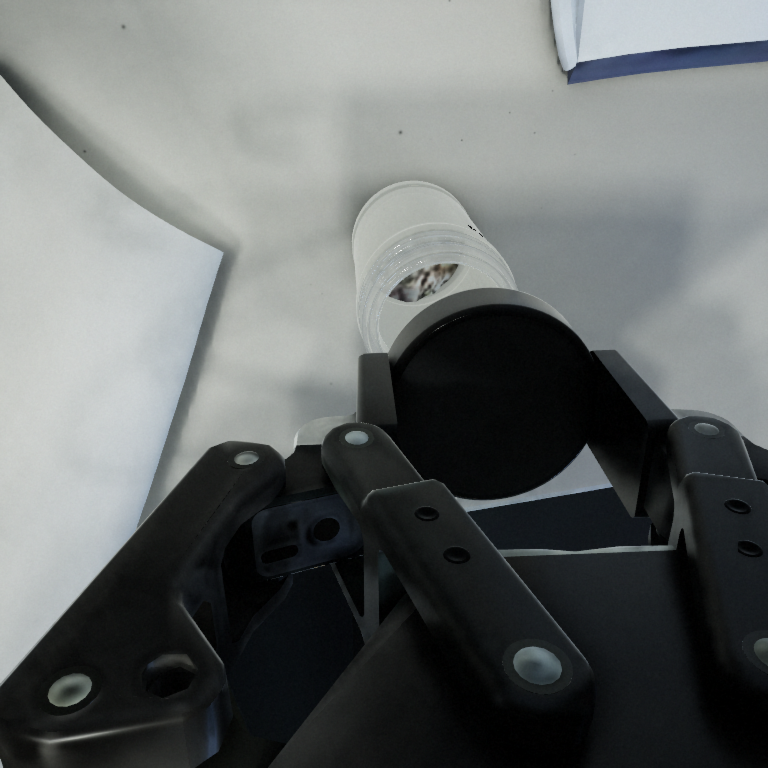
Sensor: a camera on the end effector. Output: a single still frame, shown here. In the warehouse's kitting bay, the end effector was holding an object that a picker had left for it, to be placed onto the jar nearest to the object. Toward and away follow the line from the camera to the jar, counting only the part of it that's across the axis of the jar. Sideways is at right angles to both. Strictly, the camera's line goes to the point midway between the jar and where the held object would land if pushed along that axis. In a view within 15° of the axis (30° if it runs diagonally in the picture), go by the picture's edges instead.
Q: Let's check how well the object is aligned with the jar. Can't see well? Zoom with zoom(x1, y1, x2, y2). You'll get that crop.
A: zoom(310, 150, 640, 480)
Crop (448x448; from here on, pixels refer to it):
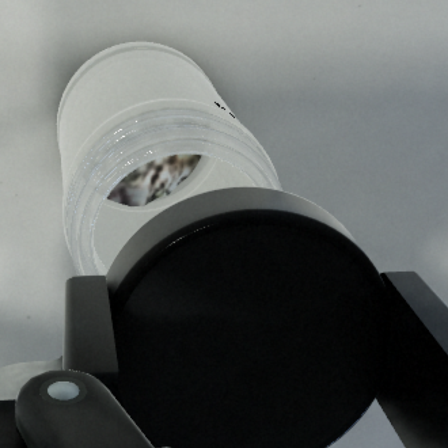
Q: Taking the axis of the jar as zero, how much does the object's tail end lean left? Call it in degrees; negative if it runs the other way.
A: +0.5
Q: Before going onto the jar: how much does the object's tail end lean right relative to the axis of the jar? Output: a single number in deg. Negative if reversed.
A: -0.5
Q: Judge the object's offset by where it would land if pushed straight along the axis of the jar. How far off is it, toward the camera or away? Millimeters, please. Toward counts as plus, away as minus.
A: -5.8 mm
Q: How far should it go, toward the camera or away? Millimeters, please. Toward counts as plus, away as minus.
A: +5.8 mm
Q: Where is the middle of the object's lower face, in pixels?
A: [234, 320]
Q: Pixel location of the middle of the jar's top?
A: [183, 243]
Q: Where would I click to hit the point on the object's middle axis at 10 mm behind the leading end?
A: [245, 345]
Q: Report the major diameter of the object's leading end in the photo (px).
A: 282 px
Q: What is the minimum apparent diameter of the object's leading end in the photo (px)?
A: 249 px
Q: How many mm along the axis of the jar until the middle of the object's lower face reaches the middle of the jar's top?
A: 28.5 mm
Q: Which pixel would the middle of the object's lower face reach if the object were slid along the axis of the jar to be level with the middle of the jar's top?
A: [209, 261]
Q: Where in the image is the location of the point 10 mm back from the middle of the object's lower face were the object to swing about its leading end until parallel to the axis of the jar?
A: [245, 345]
